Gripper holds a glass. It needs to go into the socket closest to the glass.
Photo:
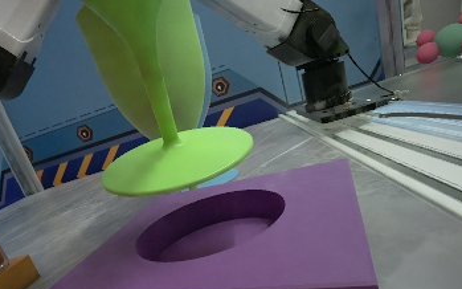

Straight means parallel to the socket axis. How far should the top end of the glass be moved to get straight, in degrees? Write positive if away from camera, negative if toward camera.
+11°
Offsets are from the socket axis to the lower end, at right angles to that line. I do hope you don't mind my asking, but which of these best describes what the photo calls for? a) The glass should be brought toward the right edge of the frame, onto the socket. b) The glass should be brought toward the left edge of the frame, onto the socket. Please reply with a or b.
a
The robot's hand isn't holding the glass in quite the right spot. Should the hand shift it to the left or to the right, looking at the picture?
It should shift it to the right.
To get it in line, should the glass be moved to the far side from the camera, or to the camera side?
To the camera side, 8.3 mm.
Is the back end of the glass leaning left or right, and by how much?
Right, 2°
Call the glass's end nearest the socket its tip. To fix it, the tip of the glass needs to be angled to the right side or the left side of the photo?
It needs to be angled to the right side.
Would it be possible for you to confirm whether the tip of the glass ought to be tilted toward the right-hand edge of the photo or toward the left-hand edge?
It ought to be tilted toward the right-hand edge.
